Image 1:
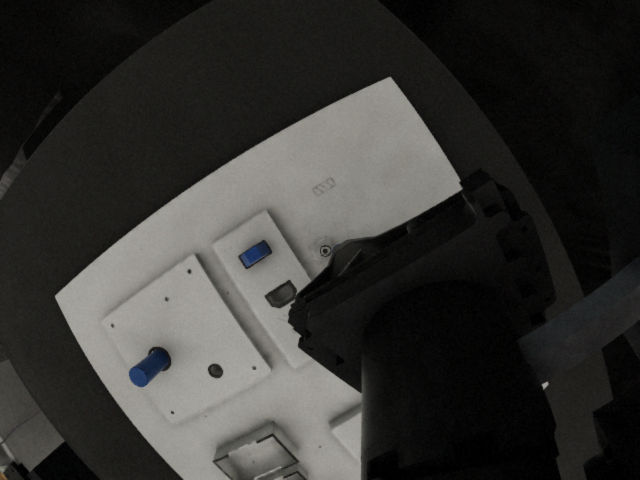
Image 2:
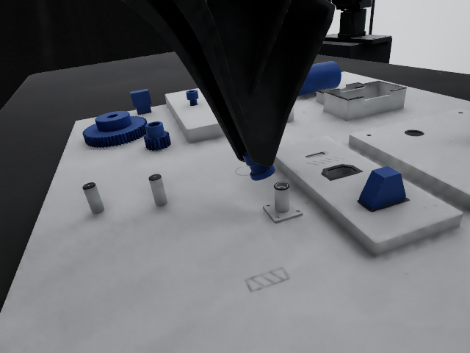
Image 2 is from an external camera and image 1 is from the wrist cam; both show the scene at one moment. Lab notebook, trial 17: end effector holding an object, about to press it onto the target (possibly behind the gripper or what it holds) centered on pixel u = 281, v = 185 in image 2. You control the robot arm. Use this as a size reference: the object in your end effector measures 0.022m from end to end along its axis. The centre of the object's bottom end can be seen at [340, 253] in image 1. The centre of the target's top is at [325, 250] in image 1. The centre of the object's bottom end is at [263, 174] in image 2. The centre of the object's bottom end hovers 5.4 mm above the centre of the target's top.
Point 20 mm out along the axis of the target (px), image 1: [329, 251]
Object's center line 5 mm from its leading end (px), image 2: [260, 166]
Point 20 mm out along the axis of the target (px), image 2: [280, 151]
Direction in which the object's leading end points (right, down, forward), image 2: [0.39, 0.87, 0.29]
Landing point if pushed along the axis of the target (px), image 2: [264, 183]
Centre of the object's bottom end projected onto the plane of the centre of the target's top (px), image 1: [339, 253]
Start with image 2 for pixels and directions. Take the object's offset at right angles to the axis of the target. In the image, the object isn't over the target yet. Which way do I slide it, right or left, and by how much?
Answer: Right, 9.3 mm
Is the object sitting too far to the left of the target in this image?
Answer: Yes
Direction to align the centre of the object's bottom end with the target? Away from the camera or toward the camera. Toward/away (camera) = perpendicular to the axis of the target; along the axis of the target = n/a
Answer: Toward
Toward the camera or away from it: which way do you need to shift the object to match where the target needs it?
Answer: Toward
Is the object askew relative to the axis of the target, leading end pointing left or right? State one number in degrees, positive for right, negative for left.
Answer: +18
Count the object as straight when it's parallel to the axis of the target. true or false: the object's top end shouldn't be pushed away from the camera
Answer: true
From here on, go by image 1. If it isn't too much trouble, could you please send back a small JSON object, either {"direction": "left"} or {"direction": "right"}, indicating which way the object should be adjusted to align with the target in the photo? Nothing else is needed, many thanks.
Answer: {"direction": "left"}
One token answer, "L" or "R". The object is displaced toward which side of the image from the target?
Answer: R
